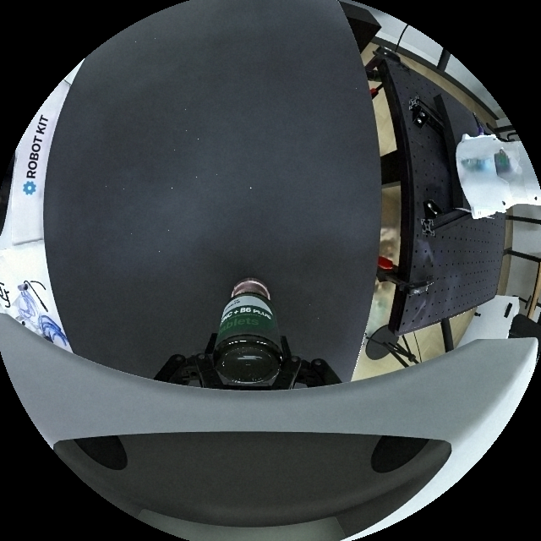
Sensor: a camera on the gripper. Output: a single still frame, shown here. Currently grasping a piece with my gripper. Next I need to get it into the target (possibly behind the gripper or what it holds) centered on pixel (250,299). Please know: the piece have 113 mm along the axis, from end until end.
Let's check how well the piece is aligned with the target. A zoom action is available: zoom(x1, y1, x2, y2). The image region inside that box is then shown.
zoom(190, 250, 330, 390)
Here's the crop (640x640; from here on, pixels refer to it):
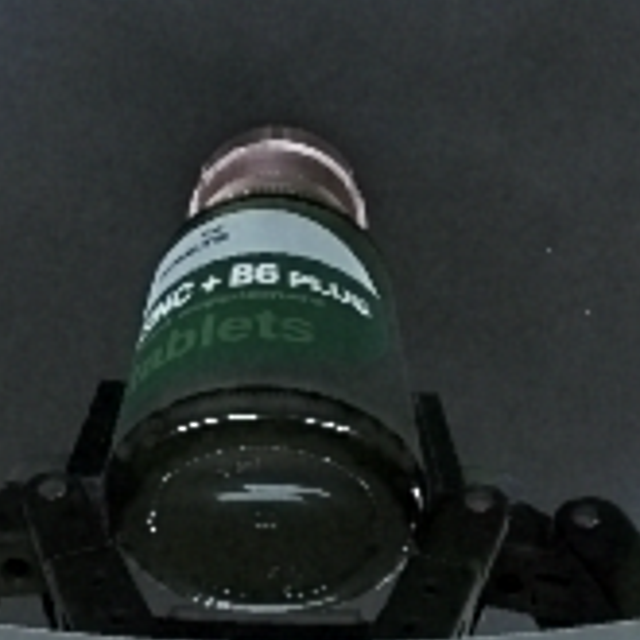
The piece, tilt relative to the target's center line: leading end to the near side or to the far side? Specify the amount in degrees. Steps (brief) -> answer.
If it were straight, the piece would be seen about 23° from end-on
It's seen about 29° from end-on
Its rear end leans 29 - 23 = 6° to the far side, so its leading end points to the near side
=> Near side, 6 degrees
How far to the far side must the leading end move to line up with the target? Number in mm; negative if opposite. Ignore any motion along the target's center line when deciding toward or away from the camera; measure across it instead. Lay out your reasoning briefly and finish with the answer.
Leading end at (275, 244), target at (276, 226)
Gap along the axis ≈ 4.2 mm
Pushed straight in, it lands at (275, 239)
Its miss has a component of 12.9 px to the far side
Scale that way ≈ 3.07 px/mm
Offset = 12.9 / 3.07 = 4.2 mm
=> -4.2
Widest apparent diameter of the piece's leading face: 160 px
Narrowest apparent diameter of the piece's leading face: 139 px
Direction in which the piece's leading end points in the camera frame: [-0.07, -0.34, 0.94]
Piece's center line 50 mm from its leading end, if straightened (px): (273, 324)
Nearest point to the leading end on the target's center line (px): (276, 231)
